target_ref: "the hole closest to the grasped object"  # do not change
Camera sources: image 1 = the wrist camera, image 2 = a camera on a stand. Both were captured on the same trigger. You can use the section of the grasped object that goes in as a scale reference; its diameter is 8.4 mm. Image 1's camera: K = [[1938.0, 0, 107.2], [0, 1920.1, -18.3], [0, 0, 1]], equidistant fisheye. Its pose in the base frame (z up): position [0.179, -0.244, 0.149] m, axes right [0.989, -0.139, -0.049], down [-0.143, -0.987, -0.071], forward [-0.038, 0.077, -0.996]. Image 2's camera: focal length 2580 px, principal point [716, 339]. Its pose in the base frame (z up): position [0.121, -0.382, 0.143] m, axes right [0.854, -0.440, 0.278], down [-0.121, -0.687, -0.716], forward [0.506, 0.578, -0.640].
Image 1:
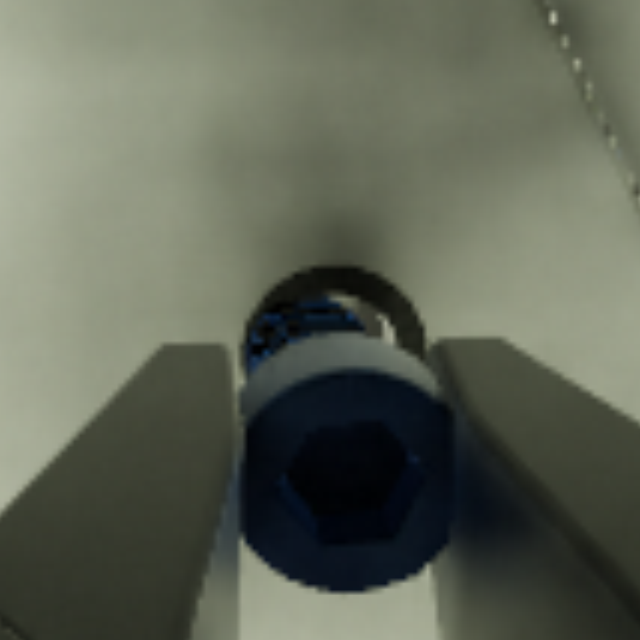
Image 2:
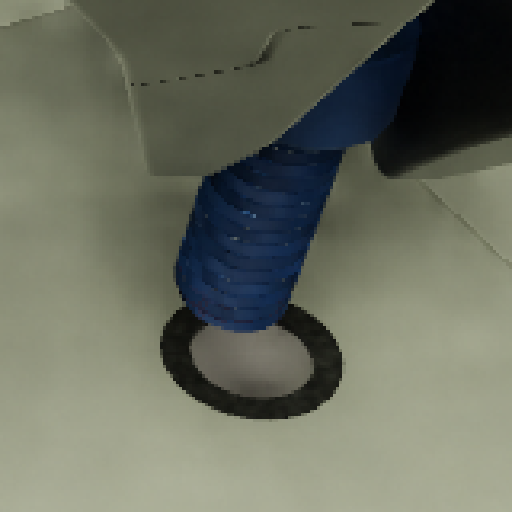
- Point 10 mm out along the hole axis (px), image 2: [276, 250]
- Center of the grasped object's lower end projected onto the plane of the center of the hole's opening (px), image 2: [219, 345]
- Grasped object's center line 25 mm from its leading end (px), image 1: [341, 460]
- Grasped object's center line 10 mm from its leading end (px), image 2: [261, 191]

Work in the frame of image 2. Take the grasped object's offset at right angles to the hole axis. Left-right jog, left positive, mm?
-2.5 mm

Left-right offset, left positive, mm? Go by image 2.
2.5 mm
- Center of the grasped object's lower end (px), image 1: [306, 352]
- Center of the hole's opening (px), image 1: [334, 356]
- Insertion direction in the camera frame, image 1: [0.05, 0.07, 1.00]
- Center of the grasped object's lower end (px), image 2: [231, 287]
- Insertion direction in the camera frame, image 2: [-0.28, 0.72, 0.64]
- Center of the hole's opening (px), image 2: [252, 354]

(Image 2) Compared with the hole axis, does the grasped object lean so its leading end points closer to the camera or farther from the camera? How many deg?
Farther, 6 degrees

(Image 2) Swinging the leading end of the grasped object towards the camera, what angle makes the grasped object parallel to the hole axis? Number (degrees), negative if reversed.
6
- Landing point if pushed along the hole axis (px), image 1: [302, 342]

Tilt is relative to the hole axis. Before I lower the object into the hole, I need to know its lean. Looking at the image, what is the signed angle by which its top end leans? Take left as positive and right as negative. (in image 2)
-4°

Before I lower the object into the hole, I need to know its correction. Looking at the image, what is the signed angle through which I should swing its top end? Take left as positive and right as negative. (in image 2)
4°
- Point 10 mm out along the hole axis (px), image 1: [345, 375]
